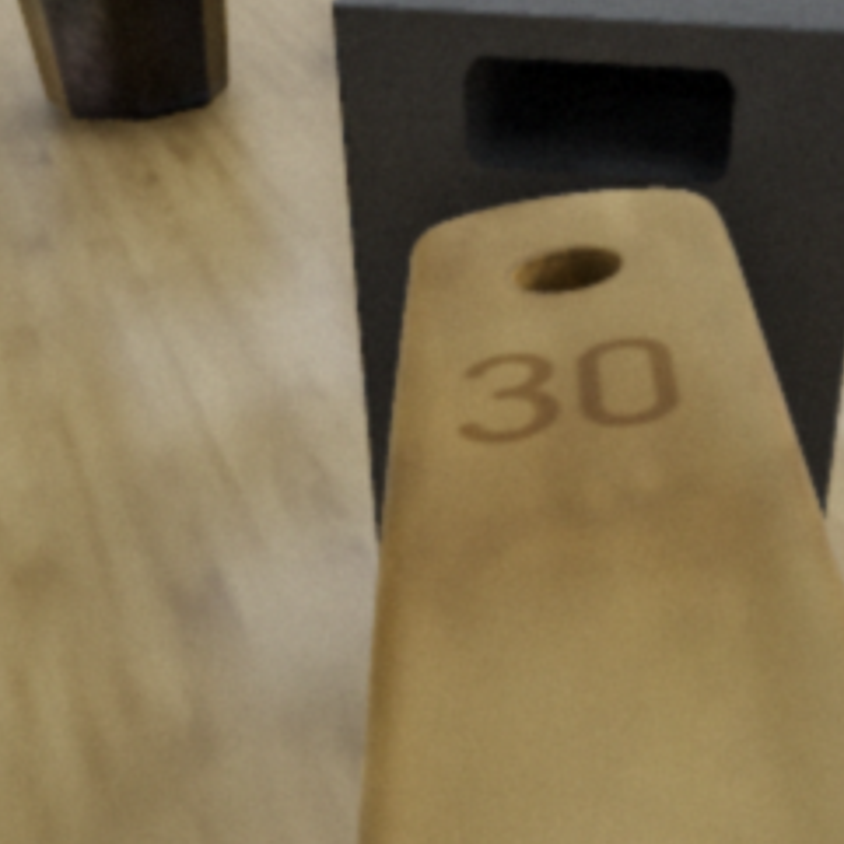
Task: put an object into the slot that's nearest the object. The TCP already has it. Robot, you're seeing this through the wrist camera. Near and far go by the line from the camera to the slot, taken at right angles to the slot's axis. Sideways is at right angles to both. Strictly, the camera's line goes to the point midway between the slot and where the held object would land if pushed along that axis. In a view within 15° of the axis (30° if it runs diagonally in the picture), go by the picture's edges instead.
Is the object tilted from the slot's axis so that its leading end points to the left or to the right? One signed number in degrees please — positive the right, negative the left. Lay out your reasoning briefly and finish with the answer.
Leading end at [565, 239]
50 mm back along its center line: [607, 617]
If it were straight, that would be at [397, 625]
The difference has a component of 184.8 px to the right
At about 18.86 px/mm, that's 184.8 / 18.86 = 9.8 mm
Its tail end leans asin(9.8 / 50) = 11° that way, so its leading end points to the left
=> -11

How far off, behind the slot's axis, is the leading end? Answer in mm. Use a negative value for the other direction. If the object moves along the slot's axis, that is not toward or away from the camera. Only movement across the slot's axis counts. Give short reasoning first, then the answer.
Leading end at [565, 239], slot at [595, 120]
Gap along the axis ≈ 18.0 mm
Pushed straight in, it lands at [599, 161]
Its miss has a component of 35.6 px away from the viewer
Scale that way ≈ 10.02 px/mm
Offset = 35.6 / 10.02 = 3.6 mm
=> 3.6

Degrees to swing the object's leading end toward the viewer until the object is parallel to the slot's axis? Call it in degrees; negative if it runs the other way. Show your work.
Leading end at [565, 239]
50 mm back along its center line: [607, 617]
If it were straight, that would be at [397, 625]
The difference has a component of 77.1 px toward the viewer
At about 14.24 px/mm, that's 77.1 / 14.24 = 5.4 mm
Its tail end leans asin(5.4 / 50) = 6° that way, so its leading end points away from the viewer
=> 6

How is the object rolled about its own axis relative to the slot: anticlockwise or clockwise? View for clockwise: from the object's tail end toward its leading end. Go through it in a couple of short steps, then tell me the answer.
Across its leading end, its midline runs from [473, 252] to [658, 226]
Matched to the slot, that would run from [471, 240] to [659, 238]
So it's rolled about 8° anticlockwise
=> Anticlockwise
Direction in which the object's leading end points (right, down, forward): [-0.03, -0.50, 0.86]
